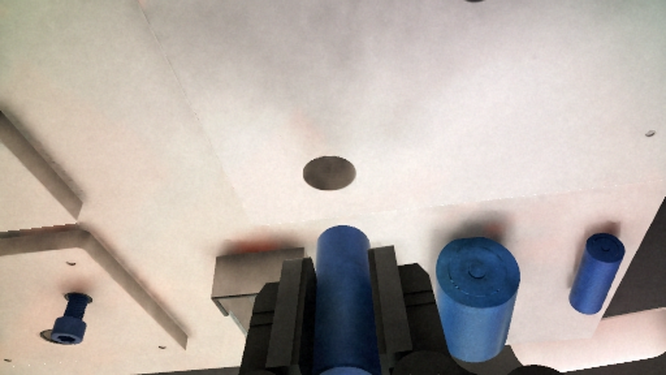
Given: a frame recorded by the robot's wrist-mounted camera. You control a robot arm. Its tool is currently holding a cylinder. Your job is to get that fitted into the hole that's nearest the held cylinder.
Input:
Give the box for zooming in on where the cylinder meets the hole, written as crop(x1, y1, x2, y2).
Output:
crop(160, 15, 520, 375)
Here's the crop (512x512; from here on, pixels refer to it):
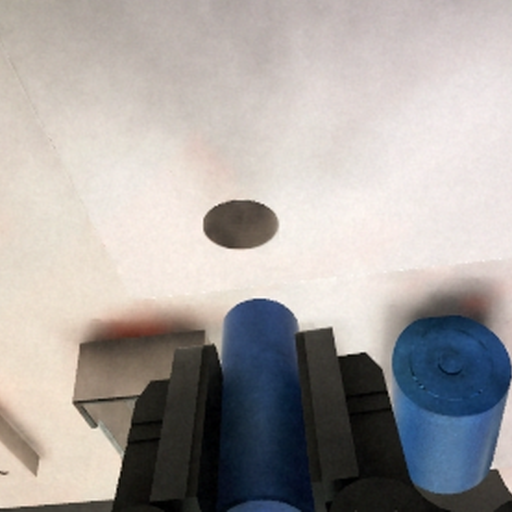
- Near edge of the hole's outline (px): (239, 200)
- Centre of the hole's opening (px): (240, 225)
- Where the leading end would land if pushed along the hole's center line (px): (257, 239)

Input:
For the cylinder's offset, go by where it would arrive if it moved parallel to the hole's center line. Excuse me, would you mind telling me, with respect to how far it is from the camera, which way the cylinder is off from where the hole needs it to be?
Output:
Too far from the camera
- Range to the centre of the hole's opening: 17.0 cm
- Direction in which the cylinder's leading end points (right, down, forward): [0.01, -0.54, 0.84]
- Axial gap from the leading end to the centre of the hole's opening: 23.4 mm
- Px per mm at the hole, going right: 4.5
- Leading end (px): (260, 327)

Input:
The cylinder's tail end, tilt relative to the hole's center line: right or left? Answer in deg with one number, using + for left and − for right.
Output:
1
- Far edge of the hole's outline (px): (241, 249)

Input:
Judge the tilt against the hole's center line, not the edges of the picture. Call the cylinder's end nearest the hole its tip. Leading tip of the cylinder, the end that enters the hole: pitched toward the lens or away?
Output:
Away

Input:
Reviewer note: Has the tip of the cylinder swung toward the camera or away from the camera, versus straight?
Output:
The tip has swung 19° away from the camera.
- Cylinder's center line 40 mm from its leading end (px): (263, 482)
